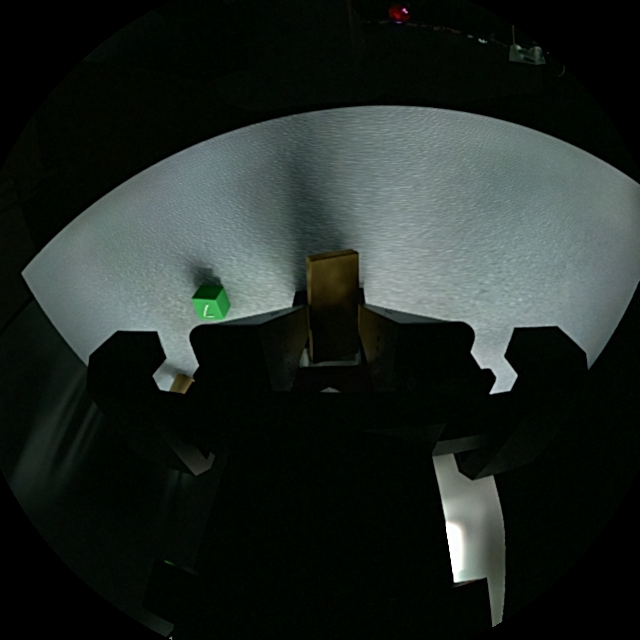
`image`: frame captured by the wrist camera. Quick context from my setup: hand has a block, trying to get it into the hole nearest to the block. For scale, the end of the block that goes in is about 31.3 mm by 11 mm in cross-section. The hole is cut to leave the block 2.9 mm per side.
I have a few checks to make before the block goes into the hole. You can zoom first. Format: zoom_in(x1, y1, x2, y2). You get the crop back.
zoom_in(230, 210, 440, 420)
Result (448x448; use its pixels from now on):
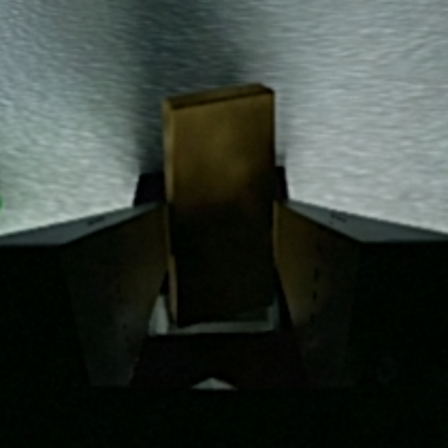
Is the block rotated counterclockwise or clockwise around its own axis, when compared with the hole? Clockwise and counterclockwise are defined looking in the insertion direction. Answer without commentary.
counterclockwise
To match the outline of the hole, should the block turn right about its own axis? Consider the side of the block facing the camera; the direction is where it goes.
no
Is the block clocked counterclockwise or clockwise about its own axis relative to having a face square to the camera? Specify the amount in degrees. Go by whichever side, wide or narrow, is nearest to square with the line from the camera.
counterclockwise, 15.4°
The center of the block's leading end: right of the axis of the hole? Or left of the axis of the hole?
right
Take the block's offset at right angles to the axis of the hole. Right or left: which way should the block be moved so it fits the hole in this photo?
left
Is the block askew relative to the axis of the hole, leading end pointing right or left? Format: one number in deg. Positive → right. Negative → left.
-2.3
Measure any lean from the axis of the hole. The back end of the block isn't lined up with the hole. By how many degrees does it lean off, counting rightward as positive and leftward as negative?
+2.3°
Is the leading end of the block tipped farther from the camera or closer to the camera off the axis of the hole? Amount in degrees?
closer, 11.9°
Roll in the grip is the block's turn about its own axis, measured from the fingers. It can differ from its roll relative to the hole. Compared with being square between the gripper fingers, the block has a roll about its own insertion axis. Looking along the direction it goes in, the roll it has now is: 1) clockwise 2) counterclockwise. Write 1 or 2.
2
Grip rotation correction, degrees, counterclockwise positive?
-18.8°
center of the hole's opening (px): (214, 312)
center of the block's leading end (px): (221, 308)
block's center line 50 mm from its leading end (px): (211, 157)
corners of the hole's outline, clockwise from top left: (160, 295), (270, 291), (272, 330), (155, 333)
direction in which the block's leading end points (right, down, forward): [0.08, 0.87, 0.48]
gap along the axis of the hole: 4.7 mm
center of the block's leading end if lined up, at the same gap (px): (213, 302)
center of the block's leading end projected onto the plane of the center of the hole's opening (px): (222, 318)
